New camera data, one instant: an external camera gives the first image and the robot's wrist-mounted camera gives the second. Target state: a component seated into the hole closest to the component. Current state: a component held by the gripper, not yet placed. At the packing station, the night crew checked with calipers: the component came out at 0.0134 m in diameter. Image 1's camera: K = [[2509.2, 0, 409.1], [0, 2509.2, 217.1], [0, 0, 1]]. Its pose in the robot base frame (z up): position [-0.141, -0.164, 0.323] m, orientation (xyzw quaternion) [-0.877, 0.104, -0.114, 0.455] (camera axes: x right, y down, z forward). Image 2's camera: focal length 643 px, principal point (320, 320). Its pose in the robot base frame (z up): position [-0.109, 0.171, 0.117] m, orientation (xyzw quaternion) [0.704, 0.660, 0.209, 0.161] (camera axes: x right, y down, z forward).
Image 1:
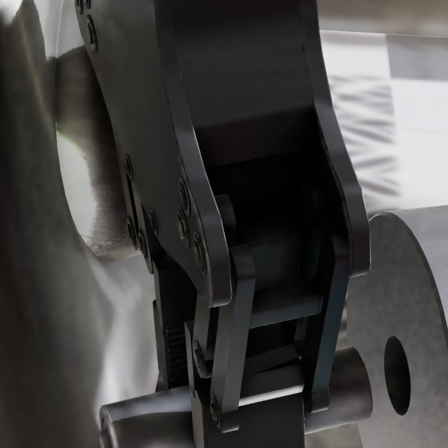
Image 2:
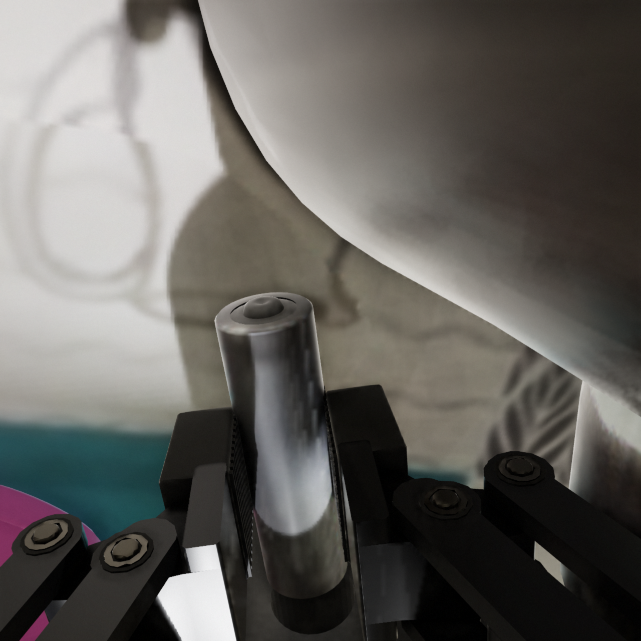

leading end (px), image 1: (361, 381)
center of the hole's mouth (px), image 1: (397, 375)
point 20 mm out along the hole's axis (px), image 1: (291, 389)
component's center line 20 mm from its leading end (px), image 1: (255, 407)
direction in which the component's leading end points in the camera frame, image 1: [0.94, -0.21, 0.28]
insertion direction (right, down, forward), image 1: [0.94, -0.10, 0.32]
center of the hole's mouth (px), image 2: (312, 594)
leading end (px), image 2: (307, 568)
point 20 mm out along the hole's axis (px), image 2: (302, 512)
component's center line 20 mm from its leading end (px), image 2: (290, 469)
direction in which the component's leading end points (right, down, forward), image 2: [0.12, 0.91, 0.41]
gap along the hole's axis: 6.9 mm
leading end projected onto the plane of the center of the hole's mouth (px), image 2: (310, 595)
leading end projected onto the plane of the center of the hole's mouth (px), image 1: (397, 377)
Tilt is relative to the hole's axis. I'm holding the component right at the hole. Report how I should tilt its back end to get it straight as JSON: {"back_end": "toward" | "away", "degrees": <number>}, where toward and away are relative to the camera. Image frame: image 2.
{"back_end": "toward", "degrees": 7}
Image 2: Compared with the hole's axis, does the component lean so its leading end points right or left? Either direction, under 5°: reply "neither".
neither
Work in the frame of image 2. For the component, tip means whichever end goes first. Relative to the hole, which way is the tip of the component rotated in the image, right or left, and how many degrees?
Right, 2 degrees
